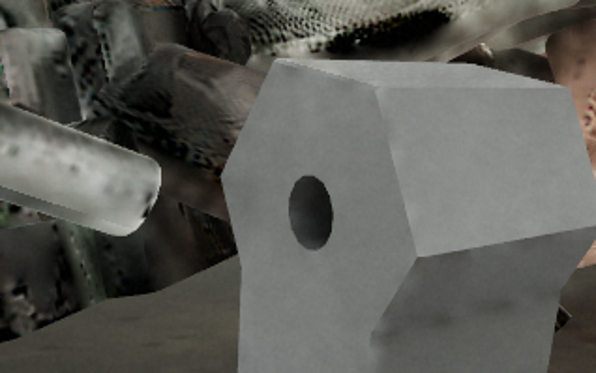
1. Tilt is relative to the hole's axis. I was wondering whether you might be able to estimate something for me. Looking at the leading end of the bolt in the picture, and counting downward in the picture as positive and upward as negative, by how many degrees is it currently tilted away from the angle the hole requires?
+25°
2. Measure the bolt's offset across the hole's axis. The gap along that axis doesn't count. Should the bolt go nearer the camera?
Yes
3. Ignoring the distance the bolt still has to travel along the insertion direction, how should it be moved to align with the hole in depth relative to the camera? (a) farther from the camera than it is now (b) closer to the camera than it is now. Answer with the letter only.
b
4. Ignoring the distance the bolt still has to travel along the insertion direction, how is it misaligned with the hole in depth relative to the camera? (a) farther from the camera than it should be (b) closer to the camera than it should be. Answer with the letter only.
a
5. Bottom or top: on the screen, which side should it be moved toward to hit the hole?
bottom
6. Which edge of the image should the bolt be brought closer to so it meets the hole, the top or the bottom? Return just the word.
bottom
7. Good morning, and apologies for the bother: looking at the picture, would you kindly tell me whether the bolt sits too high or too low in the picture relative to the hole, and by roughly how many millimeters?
Too high, by 3.5 mm
